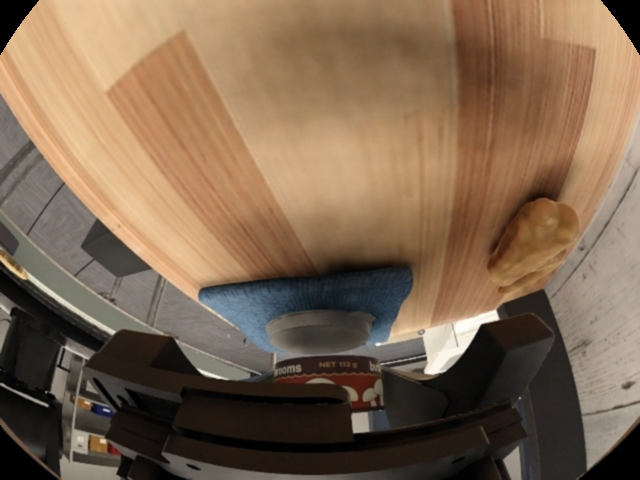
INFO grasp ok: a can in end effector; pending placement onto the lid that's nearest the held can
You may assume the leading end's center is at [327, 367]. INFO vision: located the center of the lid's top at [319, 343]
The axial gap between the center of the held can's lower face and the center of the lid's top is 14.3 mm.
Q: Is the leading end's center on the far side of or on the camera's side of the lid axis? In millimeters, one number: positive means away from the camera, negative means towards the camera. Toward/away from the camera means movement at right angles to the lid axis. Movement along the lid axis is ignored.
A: 7.3
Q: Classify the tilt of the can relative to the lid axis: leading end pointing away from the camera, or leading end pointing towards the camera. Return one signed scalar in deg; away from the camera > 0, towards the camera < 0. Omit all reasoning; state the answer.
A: 0
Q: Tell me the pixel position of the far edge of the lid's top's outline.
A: [320, 355]
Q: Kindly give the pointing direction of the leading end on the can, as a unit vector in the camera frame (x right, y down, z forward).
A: [-0.02, -0.77, 0.64]
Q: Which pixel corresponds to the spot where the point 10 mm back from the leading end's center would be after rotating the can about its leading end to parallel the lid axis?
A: [328, 382]
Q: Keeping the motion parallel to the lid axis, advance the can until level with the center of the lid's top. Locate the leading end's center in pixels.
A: [326, 346]
